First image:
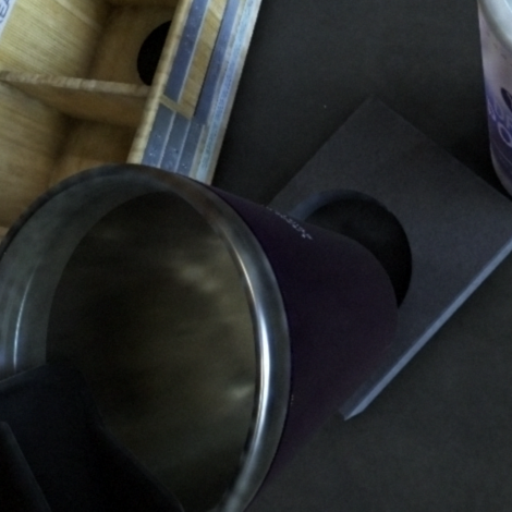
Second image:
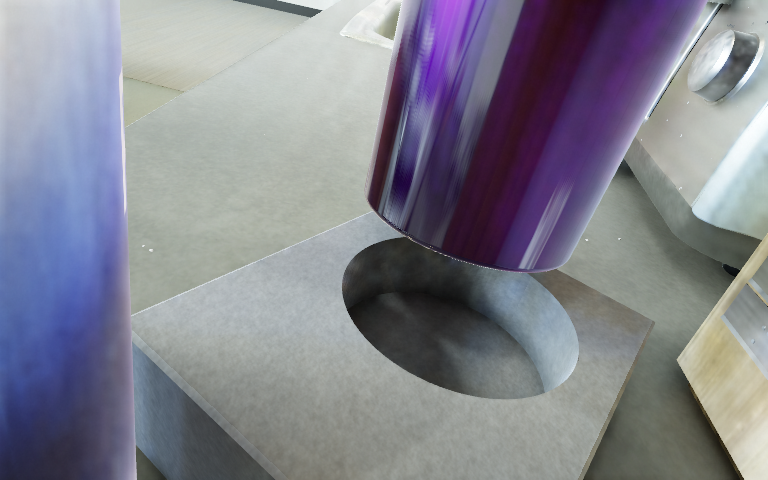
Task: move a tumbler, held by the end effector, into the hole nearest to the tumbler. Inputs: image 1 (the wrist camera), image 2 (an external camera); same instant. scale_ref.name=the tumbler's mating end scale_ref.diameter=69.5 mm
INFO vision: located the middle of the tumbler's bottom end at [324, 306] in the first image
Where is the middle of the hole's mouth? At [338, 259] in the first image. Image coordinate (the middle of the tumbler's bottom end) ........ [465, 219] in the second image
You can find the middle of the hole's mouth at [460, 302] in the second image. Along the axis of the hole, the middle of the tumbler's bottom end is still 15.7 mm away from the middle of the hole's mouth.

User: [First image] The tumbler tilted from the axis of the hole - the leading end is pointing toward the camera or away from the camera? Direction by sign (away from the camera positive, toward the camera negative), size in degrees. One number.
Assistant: -1

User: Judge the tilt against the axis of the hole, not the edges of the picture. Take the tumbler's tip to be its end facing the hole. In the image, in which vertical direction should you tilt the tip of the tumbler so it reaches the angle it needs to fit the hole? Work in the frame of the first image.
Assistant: Down

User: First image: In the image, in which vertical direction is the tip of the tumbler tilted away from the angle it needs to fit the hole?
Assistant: Up

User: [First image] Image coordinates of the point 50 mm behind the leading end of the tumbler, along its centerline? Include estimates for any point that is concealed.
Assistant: [283, 314]

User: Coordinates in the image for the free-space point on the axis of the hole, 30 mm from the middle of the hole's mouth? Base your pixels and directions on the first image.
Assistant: [321, 251]

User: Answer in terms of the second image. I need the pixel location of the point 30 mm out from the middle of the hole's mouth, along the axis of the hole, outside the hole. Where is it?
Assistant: [493, 216]

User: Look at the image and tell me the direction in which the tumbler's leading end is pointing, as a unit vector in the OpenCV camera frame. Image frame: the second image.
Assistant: [-0.25, 0.87, 0.41]

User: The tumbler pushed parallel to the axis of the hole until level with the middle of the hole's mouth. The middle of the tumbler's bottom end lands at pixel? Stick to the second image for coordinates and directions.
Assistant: [451, 259]

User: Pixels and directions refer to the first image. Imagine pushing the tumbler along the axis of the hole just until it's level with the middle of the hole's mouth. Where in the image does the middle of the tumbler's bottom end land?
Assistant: [333, 308]
